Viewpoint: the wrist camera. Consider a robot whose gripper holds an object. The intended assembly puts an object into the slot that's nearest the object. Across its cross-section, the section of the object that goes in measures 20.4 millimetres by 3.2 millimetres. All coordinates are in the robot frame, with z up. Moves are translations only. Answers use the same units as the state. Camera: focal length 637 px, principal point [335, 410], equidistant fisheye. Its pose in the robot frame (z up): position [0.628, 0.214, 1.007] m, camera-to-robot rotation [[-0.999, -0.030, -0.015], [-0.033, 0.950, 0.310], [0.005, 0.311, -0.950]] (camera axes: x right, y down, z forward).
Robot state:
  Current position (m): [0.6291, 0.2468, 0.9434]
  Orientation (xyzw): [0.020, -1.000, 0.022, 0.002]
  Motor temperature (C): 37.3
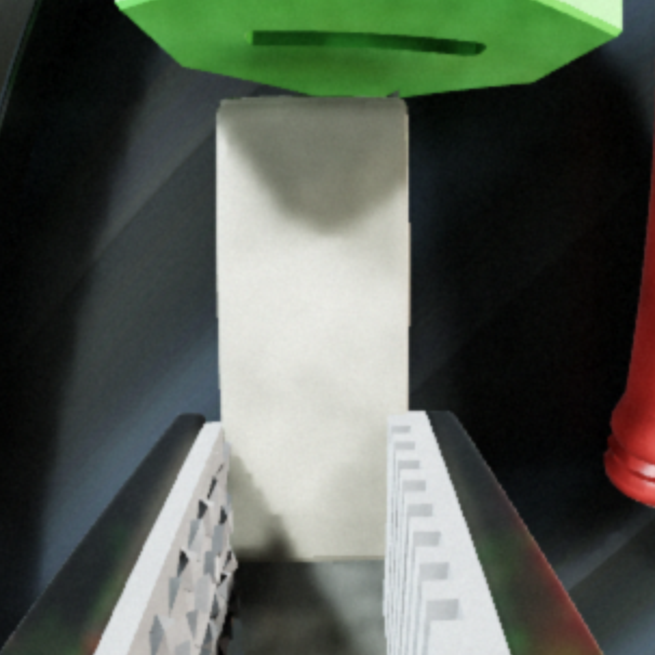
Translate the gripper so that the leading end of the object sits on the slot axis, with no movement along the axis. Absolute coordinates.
[0.6243, 0.2468, 0.9495]
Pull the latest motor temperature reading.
37.3 C
